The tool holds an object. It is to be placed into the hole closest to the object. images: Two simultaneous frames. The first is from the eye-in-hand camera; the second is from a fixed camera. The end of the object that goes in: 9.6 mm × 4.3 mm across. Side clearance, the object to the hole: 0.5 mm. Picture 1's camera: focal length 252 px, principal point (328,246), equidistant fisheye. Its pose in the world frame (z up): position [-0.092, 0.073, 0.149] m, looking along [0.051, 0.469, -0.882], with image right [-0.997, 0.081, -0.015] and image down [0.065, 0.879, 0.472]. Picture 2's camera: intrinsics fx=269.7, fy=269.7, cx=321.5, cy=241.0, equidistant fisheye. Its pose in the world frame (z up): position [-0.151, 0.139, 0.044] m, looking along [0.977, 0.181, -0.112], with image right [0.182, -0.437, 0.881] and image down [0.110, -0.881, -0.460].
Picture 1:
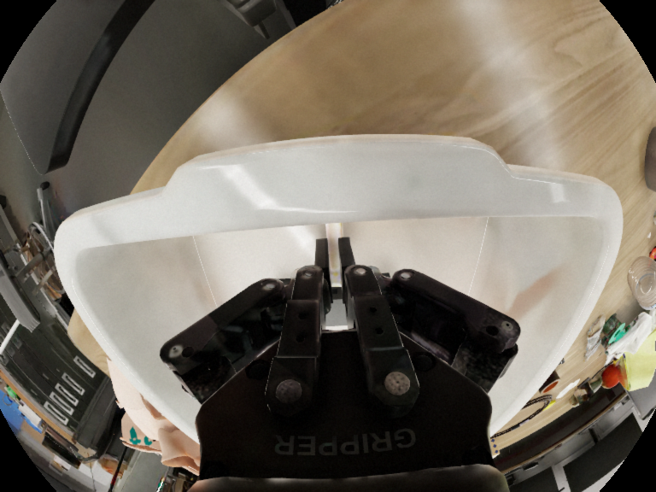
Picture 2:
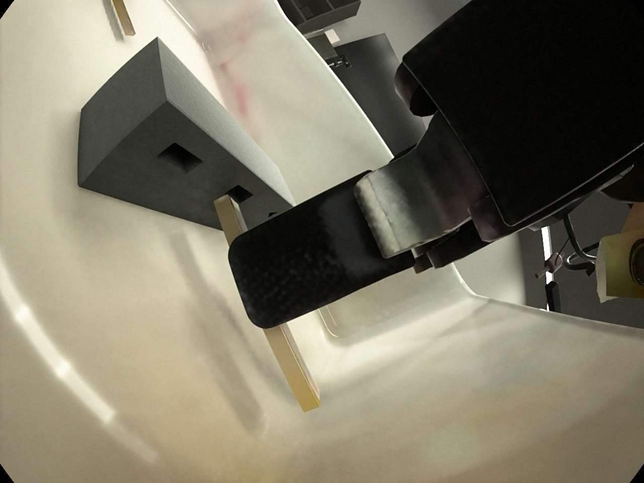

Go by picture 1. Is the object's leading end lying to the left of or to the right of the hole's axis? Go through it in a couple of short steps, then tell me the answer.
Leading end at (338,285), hole at (329,291)
Gap along the axis ≈ 3.0 mm
Pushed straight in, it lands at (338,289)
Its miss has a component of 9.4 px to the right
Scale that way ≈ 1.53 px/mm
Offset = 9.4 / 1.53 = 6.1 mm
So: right
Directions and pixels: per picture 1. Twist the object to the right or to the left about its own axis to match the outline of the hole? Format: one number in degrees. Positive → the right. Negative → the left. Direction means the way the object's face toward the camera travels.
11
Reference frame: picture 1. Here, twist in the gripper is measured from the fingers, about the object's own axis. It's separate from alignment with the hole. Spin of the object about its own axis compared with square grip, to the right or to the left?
left
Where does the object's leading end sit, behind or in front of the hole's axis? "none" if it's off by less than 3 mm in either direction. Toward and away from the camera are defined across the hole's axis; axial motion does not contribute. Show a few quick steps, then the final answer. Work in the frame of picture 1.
Picture 1: leading end at (338,285), hole at (329,291)
Picture 2: leading end at (226,201), hole at (239,194)
Let g be the gap along the axis, d the offset away from picture 1's camera, and s the offset to the right in picture 1
s ≈ 6.1 mm
In picture 1 it looks 3.4 mm out along the axis: 0.78 g + 0.62 d - 0.01 s = 3.4
In picture 2 it looks -4.1 mm across the axis (right is positive): -0.93 d - 0.37 s = -4.1
Solving: g = 2.9 mm, d = 2.0 mm
So: none
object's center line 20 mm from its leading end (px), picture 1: (336,258)
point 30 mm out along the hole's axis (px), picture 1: (325,251)
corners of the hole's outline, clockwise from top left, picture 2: (222,194), (238,184), (253,194), (239,203)
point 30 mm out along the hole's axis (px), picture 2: (279,289)
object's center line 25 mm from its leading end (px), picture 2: (259,287)
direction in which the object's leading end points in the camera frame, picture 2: [-0.42, -0.89, 0.17]
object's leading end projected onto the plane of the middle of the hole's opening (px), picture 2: (222,192)
